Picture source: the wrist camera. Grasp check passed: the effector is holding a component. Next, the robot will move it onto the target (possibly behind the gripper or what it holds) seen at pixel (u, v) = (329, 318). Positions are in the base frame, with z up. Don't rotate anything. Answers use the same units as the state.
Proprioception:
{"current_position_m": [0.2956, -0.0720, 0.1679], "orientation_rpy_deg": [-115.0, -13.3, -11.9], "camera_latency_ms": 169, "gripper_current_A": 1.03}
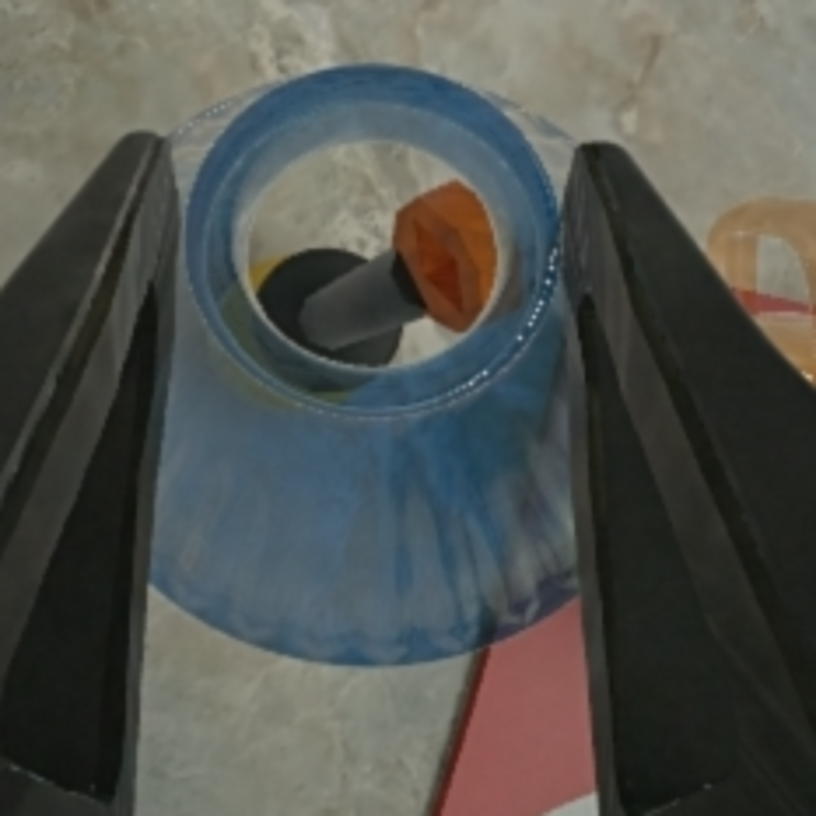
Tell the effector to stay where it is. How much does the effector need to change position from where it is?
[0.0000, 0.0000, 0.0000]
